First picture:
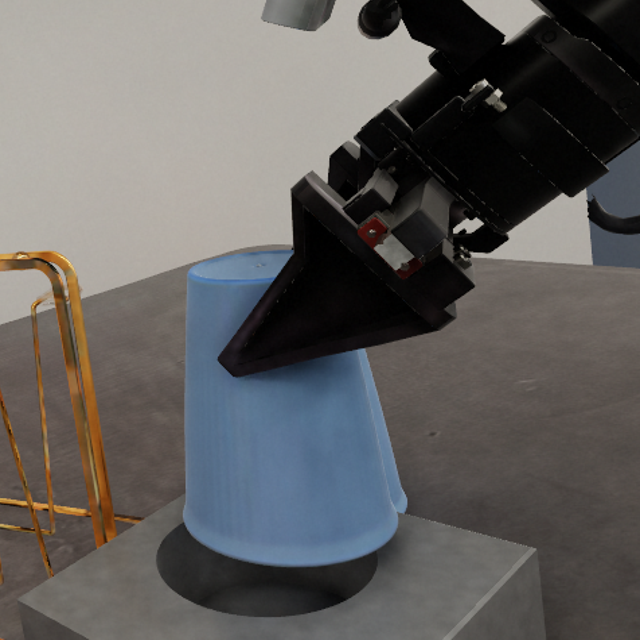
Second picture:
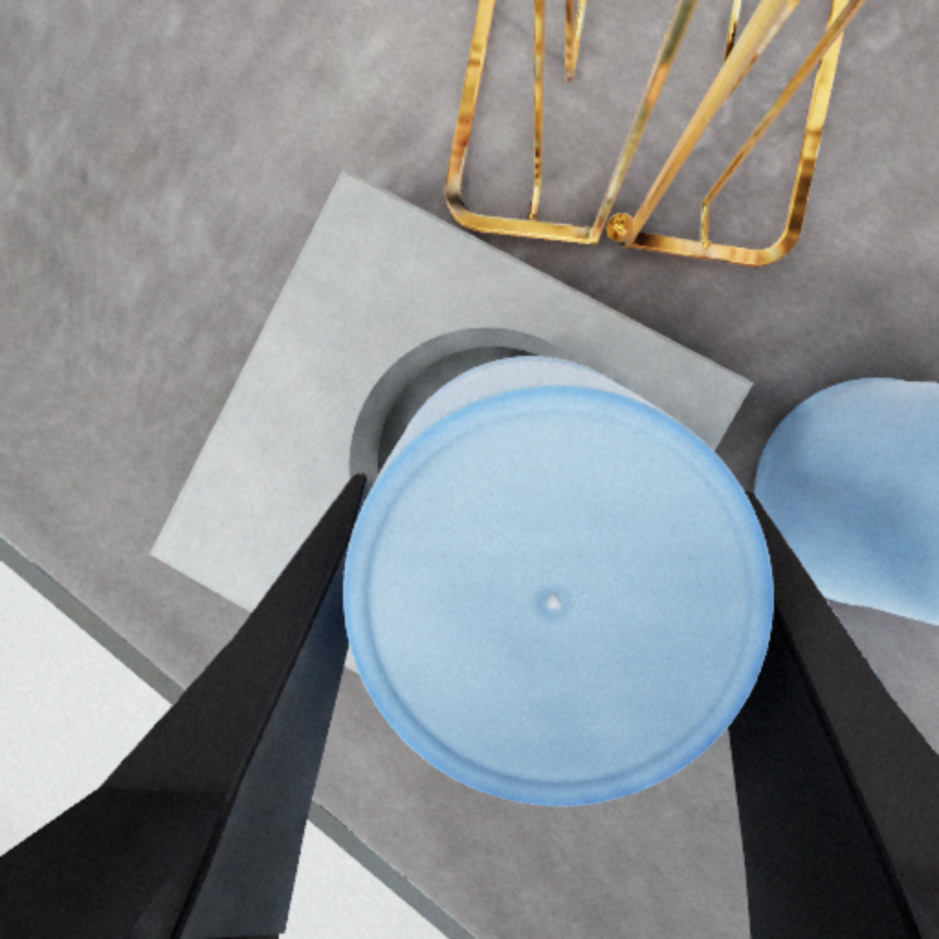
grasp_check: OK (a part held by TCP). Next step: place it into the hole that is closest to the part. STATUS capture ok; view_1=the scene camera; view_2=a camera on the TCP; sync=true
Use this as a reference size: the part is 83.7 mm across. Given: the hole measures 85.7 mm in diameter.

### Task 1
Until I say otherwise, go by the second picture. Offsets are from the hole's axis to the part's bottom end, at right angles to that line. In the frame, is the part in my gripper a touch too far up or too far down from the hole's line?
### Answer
down
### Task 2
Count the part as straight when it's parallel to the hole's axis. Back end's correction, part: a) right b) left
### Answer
b
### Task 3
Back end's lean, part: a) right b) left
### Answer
a
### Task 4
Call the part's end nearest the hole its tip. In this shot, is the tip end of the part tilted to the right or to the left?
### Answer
It's tilted to the left.
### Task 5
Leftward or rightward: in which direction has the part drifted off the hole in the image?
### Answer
Rightward
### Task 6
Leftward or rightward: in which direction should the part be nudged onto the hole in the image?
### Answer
Leftward
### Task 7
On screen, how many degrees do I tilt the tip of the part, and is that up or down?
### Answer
2°, down
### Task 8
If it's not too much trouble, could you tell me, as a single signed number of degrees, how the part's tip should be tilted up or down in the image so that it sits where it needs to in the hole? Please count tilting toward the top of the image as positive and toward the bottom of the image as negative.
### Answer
-2°
